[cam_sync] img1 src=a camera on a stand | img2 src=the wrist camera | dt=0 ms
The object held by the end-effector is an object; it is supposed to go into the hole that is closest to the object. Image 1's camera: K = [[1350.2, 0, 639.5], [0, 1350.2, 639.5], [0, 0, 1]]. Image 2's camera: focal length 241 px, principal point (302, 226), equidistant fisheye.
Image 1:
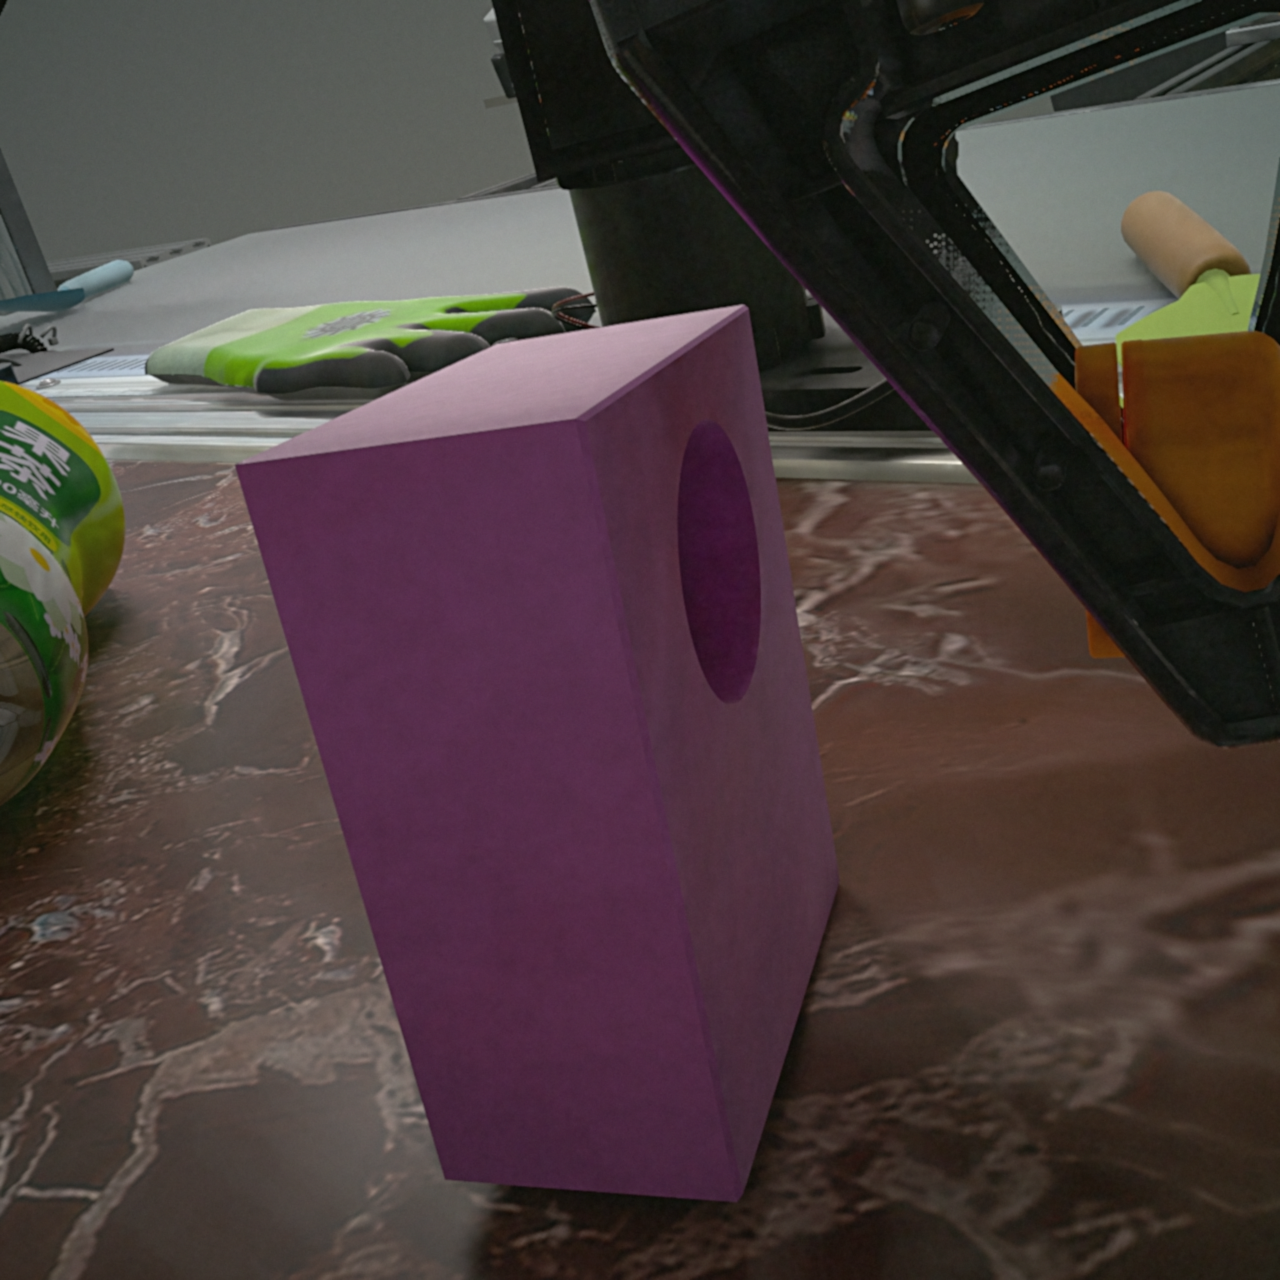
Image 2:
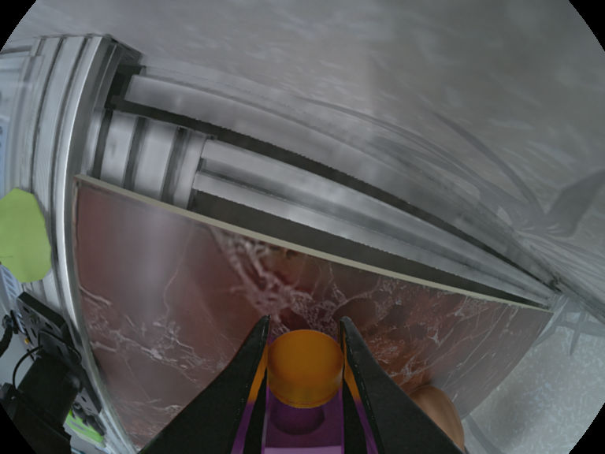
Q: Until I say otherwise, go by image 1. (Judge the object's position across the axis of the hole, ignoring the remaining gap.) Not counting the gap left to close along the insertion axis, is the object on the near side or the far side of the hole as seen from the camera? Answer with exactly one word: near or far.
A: near
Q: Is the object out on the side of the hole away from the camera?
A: No
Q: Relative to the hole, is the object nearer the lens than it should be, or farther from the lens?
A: Nearer
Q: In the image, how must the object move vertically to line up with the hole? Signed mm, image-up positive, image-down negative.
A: -2.5 mm
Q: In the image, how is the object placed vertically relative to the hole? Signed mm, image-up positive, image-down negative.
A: +2.5 mm
